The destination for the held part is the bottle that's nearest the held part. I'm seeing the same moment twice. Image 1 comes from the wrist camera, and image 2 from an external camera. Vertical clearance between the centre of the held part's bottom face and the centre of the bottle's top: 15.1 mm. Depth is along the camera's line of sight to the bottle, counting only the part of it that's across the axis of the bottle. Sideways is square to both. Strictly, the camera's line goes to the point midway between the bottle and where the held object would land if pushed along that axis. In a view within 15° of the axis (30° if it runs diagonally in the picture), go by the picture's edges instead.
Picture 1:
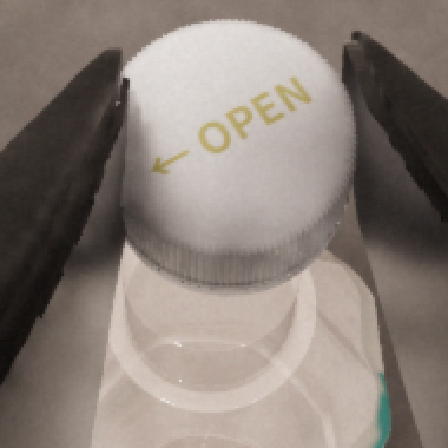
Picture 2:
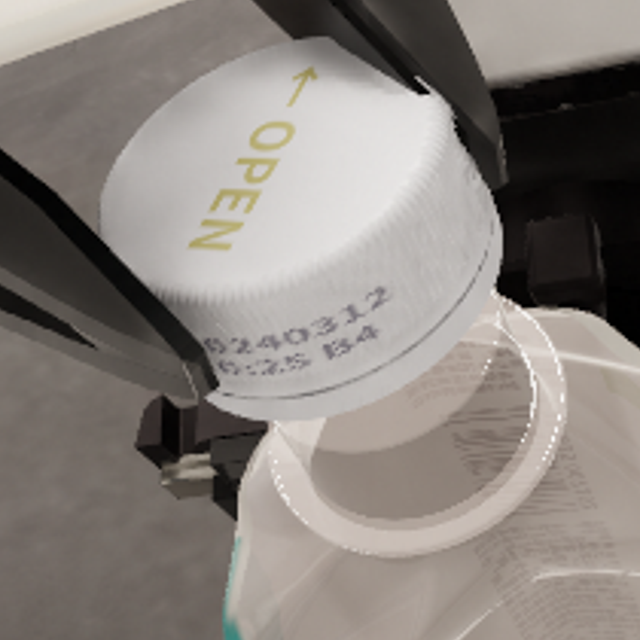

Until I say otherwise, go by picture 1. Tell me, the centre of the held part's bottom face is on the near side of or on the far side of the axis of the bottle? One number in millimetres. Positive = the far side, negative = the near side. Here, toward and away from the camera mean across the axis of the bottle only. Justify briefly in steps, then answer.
Picture 1: lower end at [228, 178], bottle at [212, 261]
Picture 2: lower end at [335, 280], bottle at [375, 337]
Let g be the gap along the axis, d the offset away from picture 1's camera, and s the offset to the right in picture 1
s ≈ 1.8 mm
In picture 1 it looks 10.1 mm out along the axis: 0.41 g + 0.91 d - 0.01 s = 10.1
In picture 2 it looks 5.9 mm out along the axis: 0.63 g - 0.75 d - 0.2 s = 5.9
Solving: g = 15.1 mm, d = 4.3 mm
Answer: 4.3
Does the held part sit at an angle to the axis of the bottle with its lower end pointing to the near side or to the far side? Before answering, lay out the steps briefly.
Lower end at [228, 178]
10 mm back along its center line: [228, 145]
If it were straight, that would be at [229, 136]
The difference has a component of 8.1 px to the near side
At about 7.31 px/mm, that's 8.1 / 7.31 = 1.1 mm
Its top leans asin(1.1 / 10) = 6° that way, so its lower end points to the far side
Answer: far side
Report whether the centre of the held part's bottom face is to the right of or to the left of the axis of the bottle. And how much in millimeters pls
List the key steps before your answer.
Lower end at [228, 178], bottle at [212, 261]
Gap along the axis ≈ 15.1 mm
Pushed straight on, it lands at [225, 232]
Its miss has a component of 13.1 px right
Scale that way ≈ 7.3 px/mm
Offset = 13.1 / 7.3 = 1.8 mm
Answer: 1.8 mm right
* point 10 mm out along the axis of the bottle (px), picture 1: [212, 227]
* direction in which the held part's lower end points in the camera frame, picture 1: [-0.01, 0.55, 0.84]
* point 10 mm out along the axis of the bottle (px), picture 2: [342, 275]
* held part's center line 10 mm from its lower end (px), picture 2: [290, 199]
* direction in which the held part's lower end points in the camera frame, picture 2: [0.28, 0.66, 0.69]
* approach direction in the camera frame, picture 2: [0.22, 0.60, 0.77]
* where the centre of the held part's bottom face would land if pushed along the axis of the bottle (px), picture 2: [386, 375]
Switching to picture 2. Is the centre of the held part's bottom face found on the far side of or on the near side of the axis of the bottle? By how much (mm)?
4.6 mm to the near side
